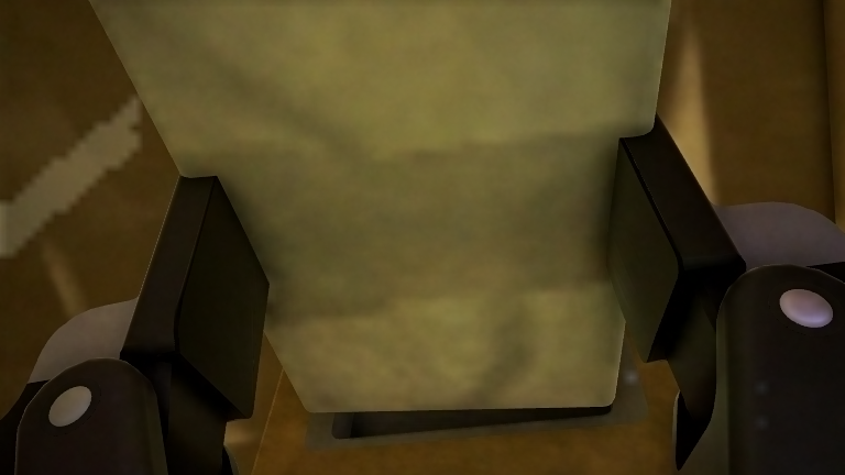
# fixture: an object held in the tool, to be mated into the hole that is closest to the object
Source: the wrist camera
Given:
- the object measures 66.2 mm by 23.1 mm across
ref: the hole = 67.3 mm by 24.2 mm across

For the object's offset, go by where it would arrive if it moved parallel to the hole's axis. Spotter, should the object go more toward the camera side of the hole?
No
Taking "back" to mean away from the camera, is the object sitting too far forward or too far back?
too far forward
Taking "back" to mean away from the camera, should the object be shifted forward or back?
back
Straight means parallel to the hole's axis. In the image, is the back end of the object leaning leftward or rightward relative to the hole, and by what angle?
Rightward, 7°
